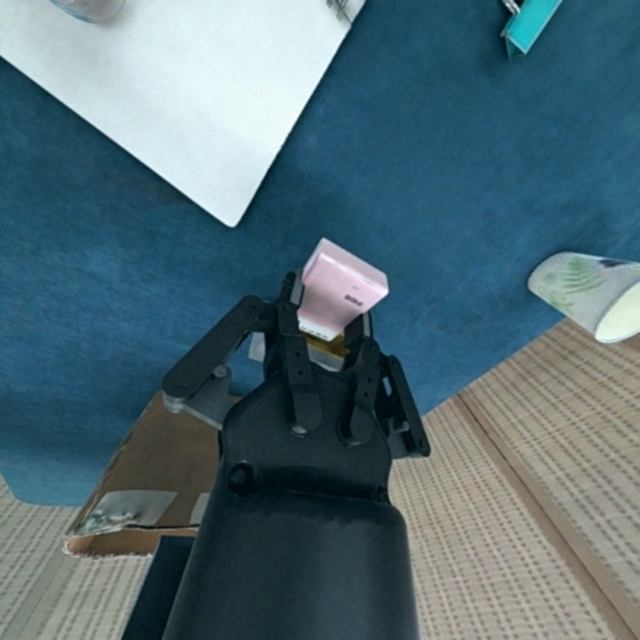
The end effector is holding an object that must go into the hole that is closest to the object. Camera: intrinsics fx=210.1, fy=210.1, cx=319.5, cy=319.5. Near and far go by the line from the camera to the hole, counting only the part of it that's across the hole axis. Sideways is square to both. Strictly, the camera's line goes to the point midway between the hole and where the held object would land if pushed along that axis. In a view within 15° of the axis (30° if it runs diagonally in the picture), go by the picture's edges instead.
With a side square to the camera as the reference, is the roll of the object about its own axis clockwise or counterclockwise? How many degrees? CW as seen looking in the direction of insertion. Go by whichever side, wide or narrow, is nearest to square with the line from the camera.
23° counterclockwise

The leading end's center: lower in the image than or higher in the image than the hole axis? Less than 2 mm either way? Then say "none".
Higher

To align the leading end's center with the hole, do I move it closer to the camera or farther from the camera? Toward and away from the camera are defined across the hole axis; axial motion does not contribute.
Farther

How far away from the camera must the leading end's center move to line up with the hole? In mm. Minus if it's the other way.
+10.9

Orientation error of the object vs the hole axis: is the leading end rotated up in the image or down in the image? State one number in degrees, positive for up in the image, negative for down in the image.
-6

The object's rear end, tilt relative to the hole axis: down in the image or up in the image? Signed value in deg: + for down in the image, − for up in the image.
-6

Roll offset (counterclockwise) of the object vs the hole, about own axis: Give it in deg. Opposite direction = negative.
-2

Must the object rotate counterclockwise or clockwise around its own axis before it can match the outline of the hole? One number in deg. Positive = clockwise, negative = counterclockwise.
-2
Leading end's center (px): [306, 323]
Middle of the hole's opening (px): [325, 338]
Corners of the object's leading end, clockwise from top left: [282, 303], [330, 324], [329, 342], [276, 321]
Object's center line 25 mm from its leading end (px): [319, 307]
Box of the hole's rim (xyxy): [297, 316, 348, 360]
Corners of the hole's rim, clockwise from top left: [302, 316], [348, 338], [347, 360], [297, 339]
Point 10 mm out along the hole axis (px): [331, 334]
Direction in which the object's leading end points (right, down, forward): [-0.49, 0.52, 0.70]
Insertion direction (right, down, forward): [-0.55, 0.44, 0.71]
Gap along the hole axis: 3.5 mm
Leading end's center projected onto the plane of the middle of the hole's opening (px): [304, 324]
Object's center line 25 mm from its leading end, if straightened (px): [321, 309]
